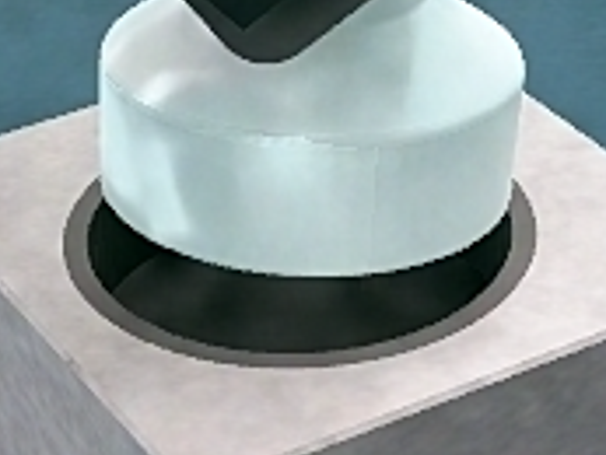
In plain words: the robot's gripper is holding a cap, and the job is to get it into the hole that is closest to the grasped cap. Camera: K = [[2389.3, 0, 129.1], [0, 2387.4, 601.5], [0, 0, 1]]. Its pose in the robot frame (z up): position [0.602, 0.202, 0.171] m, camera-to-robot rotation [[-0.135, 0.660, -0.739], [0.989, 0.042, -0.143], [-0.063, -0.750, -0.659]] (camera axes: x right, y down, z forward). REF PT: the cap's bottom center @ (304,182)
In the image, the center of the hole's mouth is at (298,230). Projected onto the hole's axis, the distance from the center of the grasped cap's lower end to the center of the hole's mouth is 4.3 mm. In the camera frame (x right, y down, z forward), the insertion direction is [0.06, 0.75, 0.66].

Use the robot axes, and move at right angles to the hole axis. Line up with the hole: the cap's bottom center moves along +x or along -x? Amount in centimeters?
+x, 0.23 cm
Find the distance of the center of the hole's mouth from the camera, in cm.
25.0 cm
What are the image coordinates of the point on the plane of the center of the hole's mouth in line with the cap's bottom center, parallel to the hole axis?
(305,218)
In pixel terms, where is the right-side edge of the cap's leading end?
(510,188)
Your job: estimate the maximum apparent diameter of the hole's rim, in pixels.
425 px
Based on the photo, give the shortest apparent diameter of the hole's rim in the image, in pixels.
231 px
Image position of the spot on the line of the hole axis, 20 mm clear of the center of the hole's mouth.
(294,55)
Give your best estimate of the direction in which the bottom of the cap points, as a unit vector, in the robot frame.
[0.10, -0.06, -0.99]
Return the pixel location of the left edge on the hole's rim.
(86,236)
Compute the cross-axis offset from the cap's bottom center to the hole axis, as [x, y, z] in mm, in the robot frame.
[2.3, -0.5, 0.0]
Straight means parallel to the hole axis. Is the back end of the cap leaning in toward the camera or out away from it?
away
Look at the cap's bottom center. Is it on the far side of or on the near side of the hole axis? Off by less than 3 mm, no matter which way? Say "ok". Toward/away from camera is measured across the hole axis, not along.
ok
